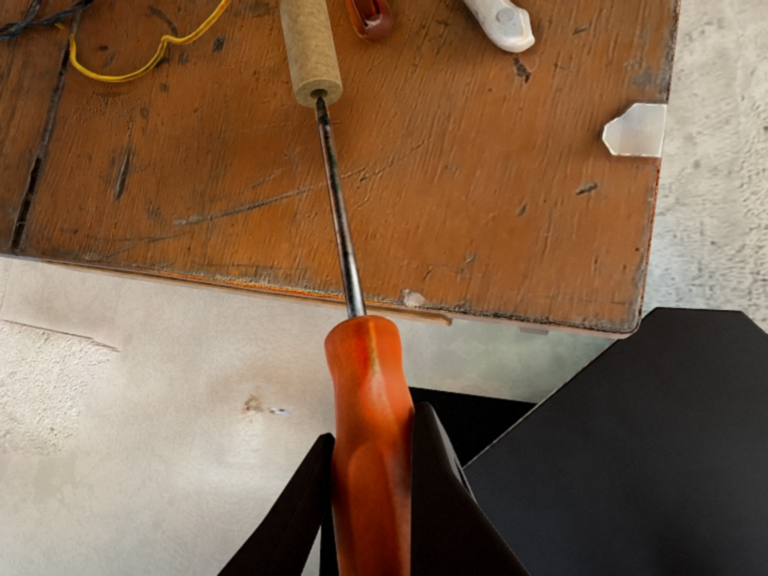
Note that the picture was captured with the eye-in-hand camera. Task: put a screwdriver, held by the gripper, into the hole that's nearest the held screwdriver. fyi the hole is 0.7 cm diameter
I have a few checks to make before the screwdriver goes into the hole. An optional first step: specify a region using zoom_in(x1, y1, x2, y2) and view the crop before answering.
zoom_in(260, 70, 360, 170)
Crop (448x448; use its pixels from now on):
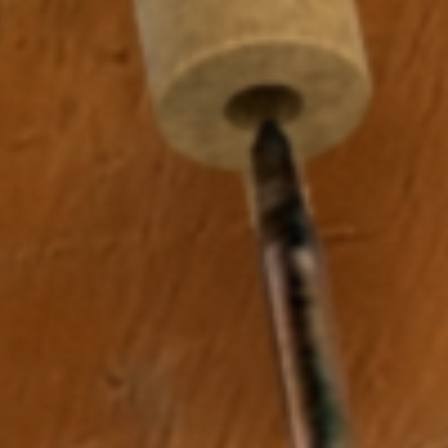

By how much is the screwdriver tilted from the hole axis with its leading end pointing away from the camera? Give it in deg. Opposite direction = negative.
21

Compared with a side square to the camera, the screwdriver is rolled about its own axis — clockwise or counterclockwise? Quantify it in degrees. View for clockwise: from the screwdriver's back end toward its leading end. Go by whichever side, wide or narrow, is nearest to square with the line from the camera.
Hard to tell from this view: somewhere between 6 degrees clockwise and 23 degrees counterclockwise. A closer look or another angle would help.
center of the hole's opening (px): (264, 108)
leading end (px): (268, 123)
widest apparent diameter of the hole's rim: 81 px
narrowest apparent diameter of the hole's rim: 47 px
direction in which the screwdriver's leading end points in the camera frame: [-0.17, -0.81, 0.56]
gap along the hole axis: 0.0014 m
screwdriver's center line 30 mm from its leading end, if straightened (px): (325, 436)
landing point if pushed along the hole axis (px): (265, 109)
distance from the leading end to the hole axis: 0.0003 m
